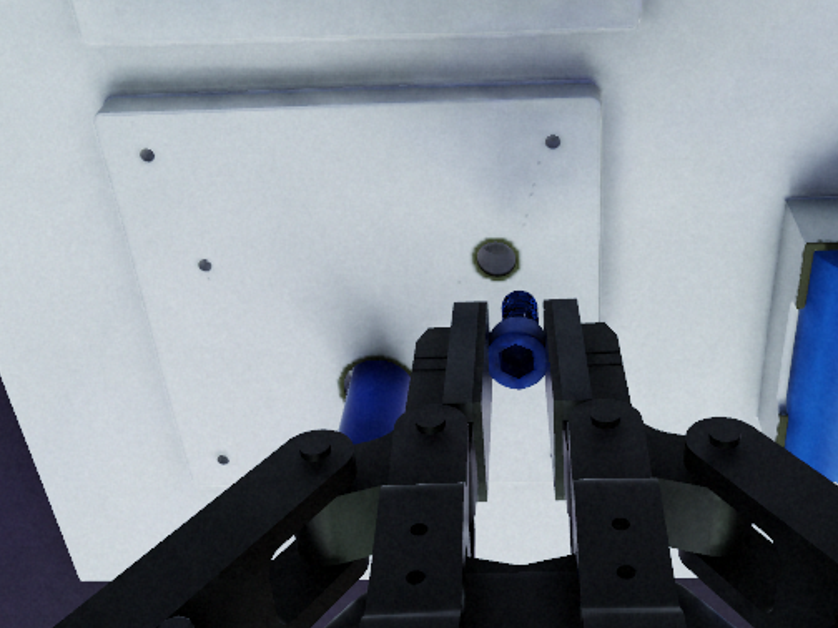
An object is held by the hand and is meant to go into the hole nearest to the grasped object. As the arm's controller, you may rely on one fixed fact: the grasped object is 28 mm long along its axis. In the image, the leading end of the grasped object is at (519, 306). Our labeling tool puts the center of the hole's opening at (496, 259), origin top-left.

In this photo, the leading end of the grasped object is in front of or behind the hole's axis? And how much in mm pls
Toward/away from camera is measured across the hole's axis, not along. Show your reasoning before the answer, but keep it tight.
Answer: Leading end at (519, 306), hole at (496, 259)
Gap along the axis ≈ 20.0 mm
Pushed straight in, it lands at (520, 259)
Its miss has a component of 1.2 px toward the viewer
Scale that way ≈ 3.67 px/mm
Offset = 1.2 / 3.67 = 0.3 mm
So: In front, 0.3 mm
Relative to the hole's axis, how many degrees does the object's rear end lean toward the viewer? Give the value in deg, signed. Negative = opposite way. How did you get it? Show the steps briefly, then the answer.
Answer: If it were straight, the object would be seen about 33° from end-on
It's seen about 22° from end-on
Its rear end leans 33 - 22 = 11° toward the viewer, so its leading end points away from the viewer
So: 11
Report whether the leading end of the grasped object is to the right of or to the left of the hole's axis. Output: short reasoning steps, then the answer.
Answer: Leading end at (519, 306), hole at (496, 259)
Gap along the axis ≈ 20.0 mm
Pushed straight in, it lands at (520, 259)
Its miss has a component of 23.7 px to the right
Scale that way ≈ 4.27 px/mm
Offset = 23.7 / 4.27 = 5.6 mm
So: Right
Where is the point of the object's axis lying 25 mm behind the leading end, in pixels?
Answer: (517, 354)
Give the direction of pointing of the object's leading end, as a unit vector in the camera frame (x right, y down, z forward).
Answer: [0.04, -0.41, 0.91]
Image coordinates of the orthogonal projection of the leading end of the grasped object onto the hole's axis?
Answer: (494, 306)
